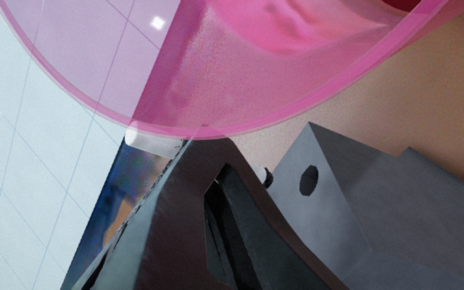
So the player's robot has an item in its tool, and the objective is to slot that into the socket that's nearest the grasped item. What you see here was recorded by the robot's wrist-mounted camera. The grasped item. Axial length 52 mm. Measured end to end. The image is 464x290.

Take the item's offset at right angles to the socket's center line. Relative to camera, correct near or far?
Far
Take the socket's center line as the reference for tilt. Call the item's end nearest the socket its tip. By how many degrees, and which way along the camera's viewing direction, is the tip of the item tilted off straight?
16° away from the camera
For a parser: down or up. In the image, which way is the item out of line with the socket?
down
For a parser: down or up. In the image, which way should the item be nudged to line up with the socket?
up
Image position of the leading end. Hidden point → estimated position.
(270, 180)
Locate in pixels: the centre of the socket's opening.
(309, 180)
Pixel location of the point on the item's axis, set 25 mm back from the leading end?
(211, 160)
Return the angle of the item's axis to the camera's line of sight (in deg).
46
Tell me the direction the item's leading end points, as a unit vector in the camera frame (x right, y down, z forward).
[0.74, 0.28, 0.61]
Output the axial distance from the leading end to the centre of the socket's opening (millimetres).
16.0
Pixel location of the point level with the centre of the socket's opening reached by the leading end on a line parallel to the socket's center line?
(310, 194)
